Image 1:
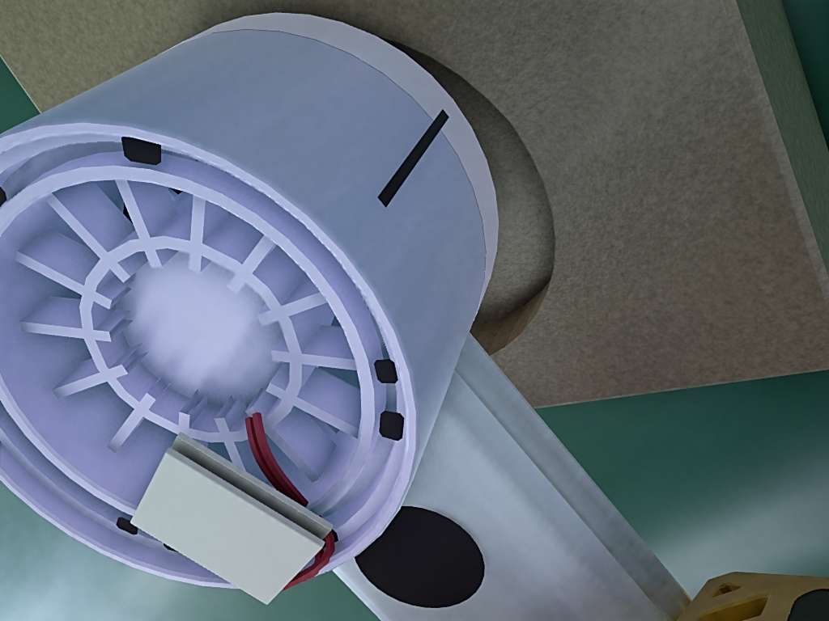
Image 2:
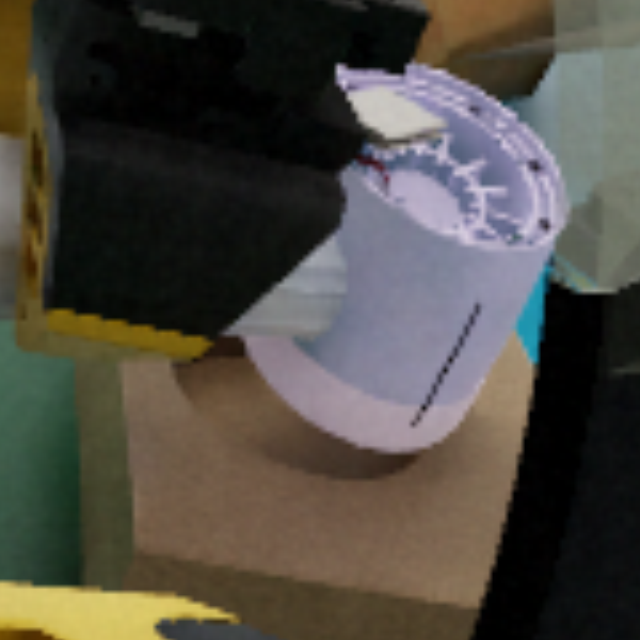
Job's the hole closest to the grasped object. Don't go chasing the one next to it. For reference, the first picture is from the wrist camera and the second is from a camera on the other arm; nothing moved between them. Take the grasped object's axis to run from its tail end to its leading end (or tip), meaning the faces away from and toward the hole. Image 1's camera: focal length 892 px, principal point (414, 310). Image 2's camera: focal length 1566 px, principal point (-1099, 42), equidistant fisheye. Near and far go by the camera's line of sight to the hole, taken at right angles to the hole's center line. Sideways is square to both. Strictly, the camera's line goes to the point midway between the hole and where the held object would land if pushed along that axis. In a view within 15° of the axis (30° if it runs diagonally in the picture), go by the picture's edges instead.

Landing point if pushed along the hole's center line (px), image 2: (337, 393)
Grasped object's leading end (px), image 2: (352, 349)
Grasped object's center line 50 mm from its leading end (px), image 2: (439, 164)
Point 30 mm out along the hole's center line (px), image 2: (342, 267)

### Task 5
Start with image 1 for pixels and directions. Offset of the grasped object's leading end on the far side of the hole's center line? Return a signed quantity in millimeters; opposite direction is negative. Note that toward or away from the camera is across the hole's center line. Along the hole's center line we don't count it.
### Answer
-3.7

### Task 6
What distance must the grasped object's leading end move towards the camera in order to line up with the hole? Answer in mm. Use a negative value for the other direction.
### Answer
-3.7
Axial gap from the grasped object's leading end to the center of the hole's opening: 11.2 mm
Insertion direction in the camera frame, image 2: [0.09, 0.93, 0.36]

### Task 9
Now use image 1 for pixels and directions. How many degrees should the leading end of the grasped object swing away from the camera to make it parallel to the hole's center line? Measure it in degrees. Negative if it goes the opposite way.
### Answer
-11

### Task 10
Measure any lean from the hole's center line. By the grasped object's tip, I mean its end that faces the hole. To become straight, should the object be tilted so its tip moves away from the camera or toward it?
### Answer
It should be tilted so its tip moves toward the camera.

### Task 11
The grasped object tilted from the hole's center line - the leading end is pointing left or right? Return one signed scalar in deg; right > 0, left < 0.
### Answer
-1

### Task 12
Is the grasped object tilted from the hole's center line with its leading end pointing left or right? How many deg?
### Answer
Left, 1°
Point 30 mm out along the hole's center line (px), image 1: (286, 318)
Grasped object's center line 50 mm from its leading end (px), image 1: (168, 369)
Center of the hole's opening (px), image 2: (302, 387)

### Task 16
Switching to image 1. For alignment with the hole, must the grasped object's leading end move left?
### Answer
No
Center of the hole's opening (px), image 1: (366, 220)
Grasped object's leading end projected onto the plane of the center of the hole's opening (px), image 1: (340, 175)
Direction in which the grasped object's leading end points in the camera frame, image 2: [0.15, 0.84, 0.53]
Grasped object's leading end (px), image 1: (311, 207)
